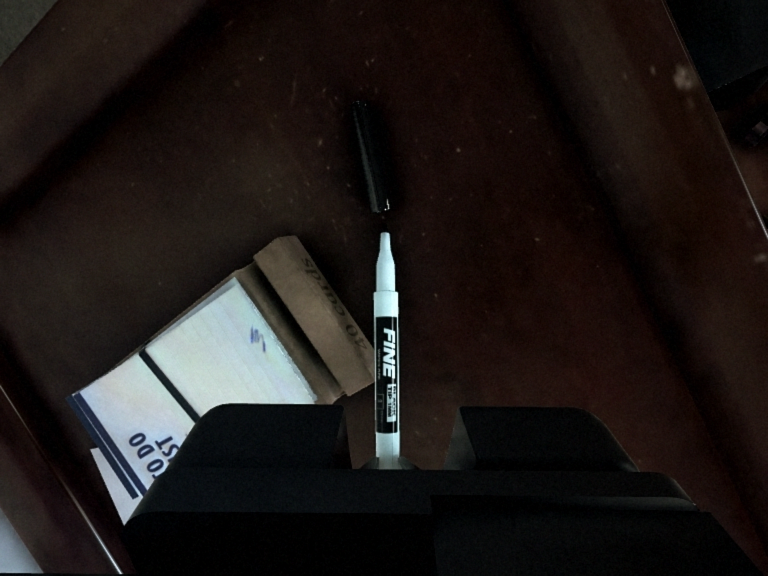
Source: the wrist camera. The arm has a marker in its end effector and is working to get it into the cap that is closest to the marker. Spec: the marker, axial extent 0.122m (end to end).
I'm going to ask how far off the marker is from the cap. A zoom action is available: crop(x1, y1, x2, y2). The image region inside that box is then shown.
crop(330, 190, 430, 290)
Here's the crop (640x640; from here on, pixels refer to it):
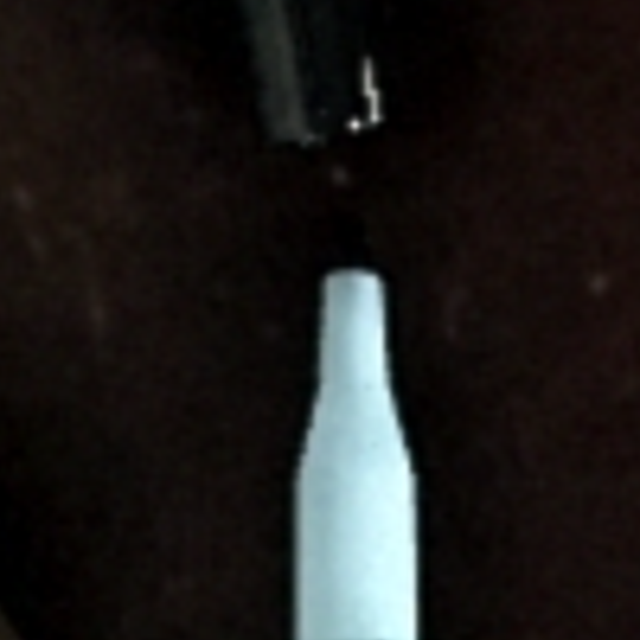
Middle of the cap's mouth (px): (334, 136)
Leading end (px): (351, 210)
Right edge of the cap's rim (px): (397, 123)
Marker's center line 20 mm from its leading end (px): (355, 475)
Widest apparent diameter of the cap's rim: 127 px
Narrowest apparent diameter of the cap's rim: 5 px
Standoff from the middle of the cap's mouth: 5 mm
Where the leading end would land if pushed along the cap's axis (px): (337, 139)

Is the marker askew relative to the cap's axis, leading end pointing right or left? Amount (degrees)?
10° right

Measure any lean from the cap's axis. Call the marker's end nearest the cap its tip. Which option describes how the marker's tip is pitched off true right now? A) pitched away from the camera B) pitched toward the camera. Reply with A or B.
A

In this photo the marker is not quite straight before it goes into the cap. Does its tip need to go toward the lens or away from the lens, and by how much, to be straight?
Toward the lens, 20°
